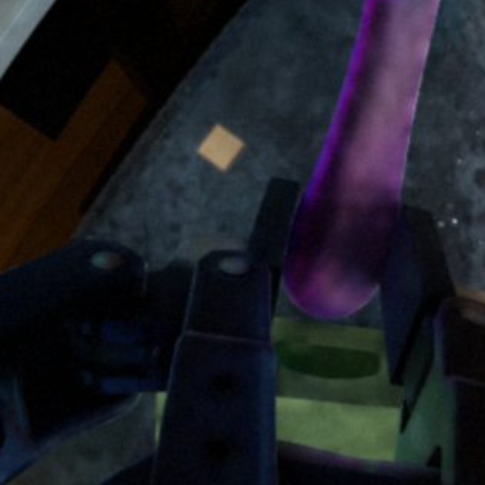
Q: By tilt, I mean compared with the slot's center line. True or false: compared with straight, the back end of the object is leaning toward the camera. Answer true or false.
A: true
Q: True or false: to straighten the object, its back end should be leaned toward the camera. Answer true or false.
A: false
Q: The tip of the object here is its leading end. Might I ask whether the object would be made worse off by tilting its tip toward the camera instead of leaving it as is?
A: No
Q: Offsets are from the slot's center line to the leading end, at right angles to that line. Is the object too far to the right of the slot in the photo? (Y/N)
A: N
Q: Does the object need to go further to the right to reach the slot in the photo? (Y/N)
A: Y
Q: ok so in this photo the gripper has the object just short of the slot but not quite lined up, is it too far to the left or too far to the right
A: too far to the left
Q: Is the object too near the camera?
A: Yes
